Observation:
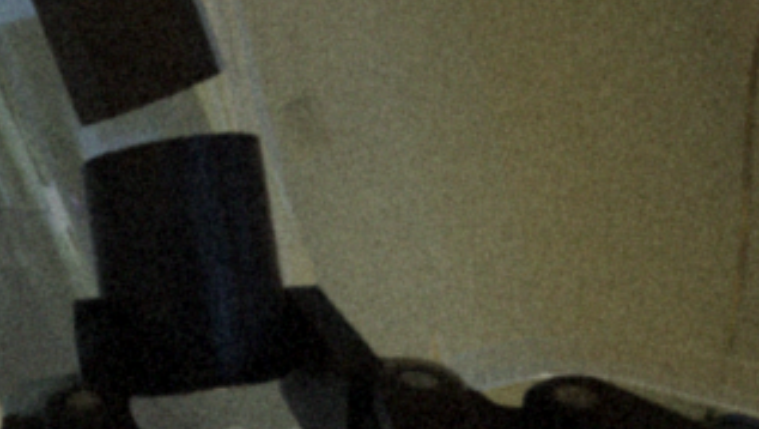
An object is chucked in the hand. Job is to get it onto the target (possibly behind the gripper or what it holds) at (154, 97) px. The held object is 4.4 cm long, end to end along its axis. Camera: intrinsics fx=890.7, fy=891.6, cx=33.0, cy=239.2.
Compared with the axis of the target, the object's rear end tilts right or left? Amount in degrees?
Left, 11.7°
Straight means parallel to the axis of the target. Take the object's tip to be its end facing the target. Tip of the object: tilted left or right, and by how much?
Right by 11.7°
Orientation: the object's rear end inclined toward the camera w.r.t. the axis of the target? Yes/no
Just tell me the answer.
Yes
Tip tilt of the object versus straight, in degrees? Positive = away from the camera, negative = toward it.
+16.1°
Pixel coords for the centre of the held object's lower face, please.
(168,154)
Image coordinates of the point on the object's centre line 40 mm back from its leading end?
(200,363)
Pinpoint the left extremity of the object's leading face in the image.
(79,169)
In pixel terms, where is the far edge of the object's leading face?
(168,167)
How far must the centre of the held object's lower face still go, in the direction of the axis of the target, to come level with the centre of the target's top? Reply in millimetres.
11 mm
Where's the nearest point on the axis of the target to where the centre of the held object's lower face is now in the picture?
(175,153)
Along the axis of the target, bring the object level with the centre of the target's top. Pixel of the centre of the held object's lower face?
(147,99)
